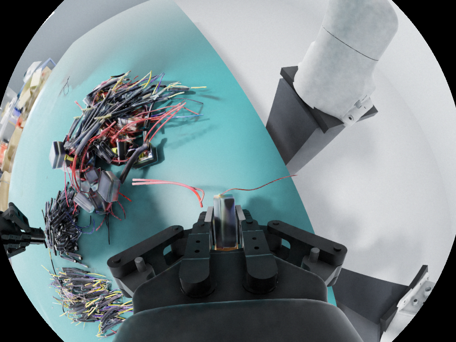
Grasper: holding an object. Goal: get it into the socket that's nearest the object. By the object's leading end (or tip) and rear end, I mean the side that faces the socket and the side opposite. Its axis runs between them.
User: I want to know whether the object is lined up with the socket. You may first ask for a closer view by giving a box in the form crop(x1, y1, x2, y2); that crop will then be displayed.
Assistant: crop(140, 170, 280, 310)
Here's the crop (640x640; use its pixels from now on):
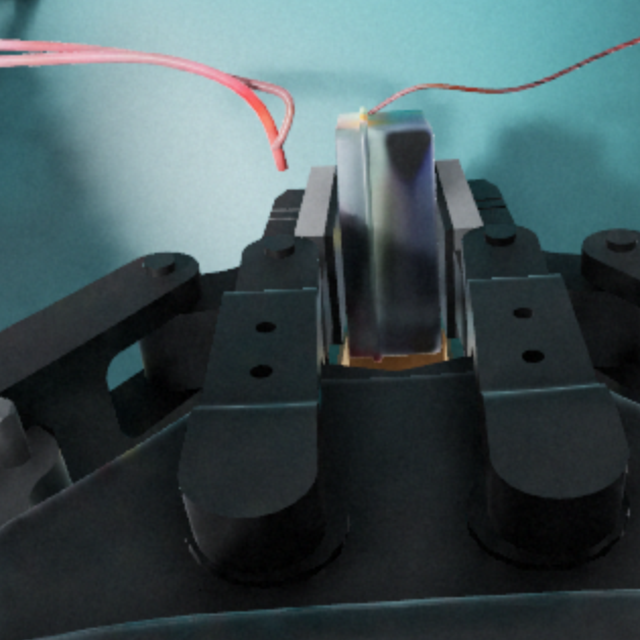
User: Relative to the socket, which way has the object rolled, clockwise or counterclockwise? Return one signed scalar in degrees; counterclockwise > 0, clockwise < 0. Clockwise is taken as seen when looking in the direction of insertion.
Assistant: +3
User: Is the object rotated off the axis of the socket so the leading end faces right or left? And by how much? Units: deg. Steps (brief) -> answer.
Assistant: Leading end at (392, 338)
50 mm back along its center line: (379, 101)
If it were straight, that would be at (380, 103)
The difference has a component of 1.0 px left
At about 5.19 px/mm, that's 1.0 / 5.19 = 0.2 mm
Its rear end leans asin(0.2 / 50) = 0° that way
Answer: 0°
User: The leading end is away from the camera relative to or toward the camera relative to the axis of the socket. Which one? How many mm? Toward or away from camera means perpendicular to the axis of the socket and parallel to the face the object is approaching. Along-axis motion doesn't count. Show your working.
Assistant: Leading end at (392, 338), socket at (394, 365)
Gap along the axis ≈ 3.7 mm
Pushed straight in, it lands at (393, 353)
Its miss has a component of 12.6 px away from the camera
Scale that way ≈ 2.32 px/mm
Offset = 12.6 / 2.32 = 5.4 mm
Answer: away, 5.4 mm
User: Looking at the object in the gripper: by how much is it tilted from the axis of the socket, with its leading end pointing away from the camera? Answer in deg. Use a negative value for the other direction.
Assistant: -2
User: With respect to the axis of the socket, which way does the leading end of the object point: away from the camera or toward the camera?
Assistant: toward
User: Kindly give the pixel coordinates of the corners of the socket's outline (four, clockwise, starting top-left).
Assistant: (347, 332), (444, 329), (452, 403), (335, 406)
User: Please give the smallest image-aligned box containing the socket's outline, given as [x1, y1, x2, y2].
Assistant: [335, 329, 452, 406]
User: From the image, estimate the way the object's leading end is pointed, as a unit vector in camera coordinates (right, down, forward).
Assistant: [0.05, 1.00, 0.00]
